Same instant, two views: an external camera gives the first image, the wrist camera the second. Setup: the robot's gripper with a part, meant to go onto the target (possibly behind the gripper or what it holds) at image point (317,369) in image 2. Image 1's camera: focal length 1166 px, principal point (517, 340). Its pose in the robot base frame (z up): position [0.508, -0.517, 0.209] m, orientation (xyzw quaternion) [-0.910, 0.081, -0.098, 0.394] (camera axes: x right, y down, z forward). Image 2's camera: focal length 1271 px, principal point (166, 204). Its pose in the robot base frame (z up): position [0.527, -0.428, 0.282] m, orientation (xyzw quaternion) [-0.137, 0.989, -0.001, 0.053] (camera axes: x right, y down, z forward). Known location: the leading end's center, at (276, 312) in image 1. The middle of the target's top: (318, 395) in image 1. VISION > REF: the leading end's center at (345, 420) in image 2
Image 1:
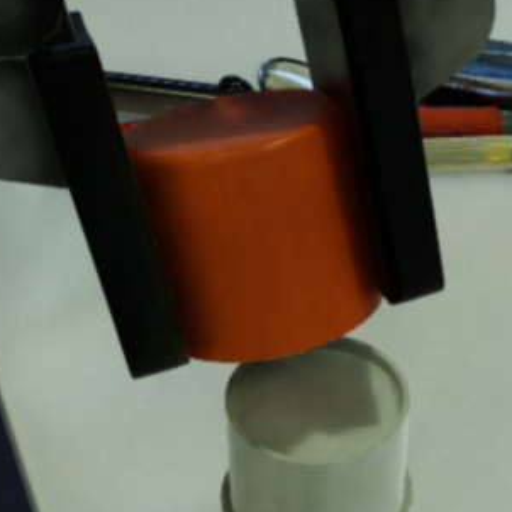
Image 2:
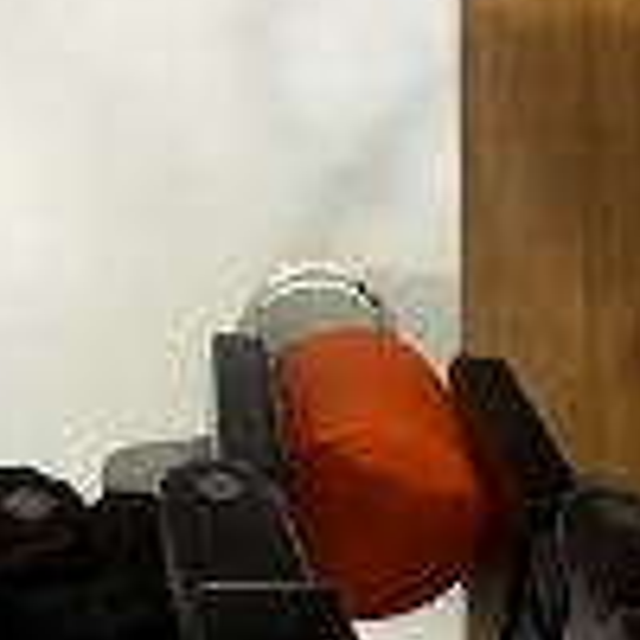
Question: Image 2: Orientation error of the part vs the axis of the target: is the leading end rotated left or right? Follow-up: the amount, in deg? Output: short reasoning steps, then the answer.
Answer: Leading end at (345, 420)
20 mm back along its center line: (363, 503)
If it were straight, that would be at (350, 445)
The difference has a component of 12.8 px right
At about 8.51 px/mm, that's 12.8 / 8.51 = 1.5 mm
Its rear end leans asin(1.5 / 20) = 4° that way, so its leading end points left
So: 4° left
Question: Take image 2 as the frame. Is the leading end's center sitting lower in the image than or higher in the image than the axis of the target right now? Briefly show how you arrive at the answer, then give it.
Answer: Leading end at (345, 420), target at (317, 369)
Gap along the axis ≈ 11.1 mm
Pushed straight on, it lands at (342, 408)
Its miss has a component of 38.7 px down in the image
Scale that way ≈ 7.02 px/mm
Offset = 38.7 / 7.02 = 5.5 mm
So: lower
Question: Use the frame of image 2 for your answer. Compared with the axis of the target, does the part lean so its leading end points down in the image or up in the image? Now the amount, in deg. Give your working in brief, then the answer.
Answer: Leading end at (345, 420)
20 mm back along its center line: (363, 503)
If it were straight, that would be at (350, 445)
The difference has a component of 59.1 px down in the image
At about 8.45 px/mm, that's 59.1 / 8.45 = 7.0 mm
Its rear end leans asin(7.0 / 20) = 20° that way, so its leading end points up in the image
So: 20° up
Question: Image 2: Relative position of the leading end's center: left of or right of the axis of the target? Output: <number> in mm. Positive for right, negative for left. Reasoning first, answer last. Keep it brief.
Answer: Leading end at (345, 420), target at (317, 369)
Gap along the axis ≈ 11.1 mm
Pushed straight on, it lands at (342, 408)
Its miss has a component of 24.5 px right
Scale that way ≈ 7.06 px/mm
Offset = 24.5 / 7.06 = 3.5 mm
So: 3.5
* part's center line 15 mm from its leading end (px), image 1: (249, 200)
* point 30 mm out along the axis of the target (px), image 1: (318, 210)
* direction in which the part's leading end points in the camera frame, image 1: [0.13, 0.89, 0.45]
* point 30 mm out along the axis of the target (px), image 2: (321, 397)
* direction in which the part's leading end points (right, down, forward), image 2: [0.02, -0.33, 0.94]
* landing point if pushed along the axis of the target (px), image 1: (278, 375)
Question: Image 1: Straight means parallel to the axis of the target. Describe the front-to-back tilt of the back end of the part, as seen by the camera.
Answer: Leaning away from the camera
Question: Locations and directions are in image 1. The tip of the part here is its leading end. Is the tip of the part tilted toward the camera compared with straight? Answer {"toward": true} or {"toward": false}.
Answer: {"toward": true}
